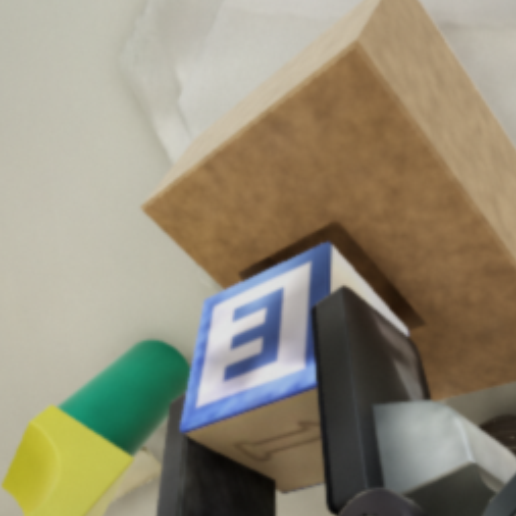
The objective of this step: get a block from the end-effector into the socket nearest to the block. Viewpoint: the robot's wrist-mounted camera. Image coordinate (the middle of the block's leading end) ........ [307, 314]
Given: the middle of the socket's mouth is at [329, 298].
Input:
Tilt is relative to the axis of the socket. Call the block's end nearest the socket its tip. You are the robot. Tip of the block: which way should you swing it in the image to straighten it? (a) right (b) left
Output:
a
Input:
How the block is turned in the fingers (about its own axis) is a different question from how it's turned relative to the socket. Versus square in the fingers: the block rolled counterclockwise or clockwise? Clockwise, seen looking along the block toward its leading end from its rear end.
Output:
Clockwise
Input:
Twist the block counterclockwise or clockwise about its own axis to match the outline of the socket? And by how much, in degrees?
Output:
Counterclockwise, 8°
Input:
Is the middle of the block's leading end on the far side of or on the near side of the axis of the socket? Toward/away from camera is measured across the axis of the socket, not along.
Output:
Near side
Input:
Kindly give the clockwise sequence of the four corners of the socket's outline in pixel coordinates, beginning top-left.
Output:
[236, 273], [336, 219], [427, 324], [322, 360]
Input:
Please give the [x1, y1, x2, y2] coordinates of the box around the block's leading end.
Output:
[202, 238, 409, 372]
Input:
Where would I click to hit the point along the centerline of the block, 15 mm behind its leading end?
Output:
[304, 375]
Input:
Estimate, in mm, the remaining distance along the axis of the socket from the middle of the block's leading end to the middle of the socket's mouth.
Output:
12.6 mm
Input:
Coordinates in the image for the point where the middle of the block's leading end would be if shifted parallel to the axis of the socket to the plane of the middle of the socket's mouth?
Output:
[326, 273]
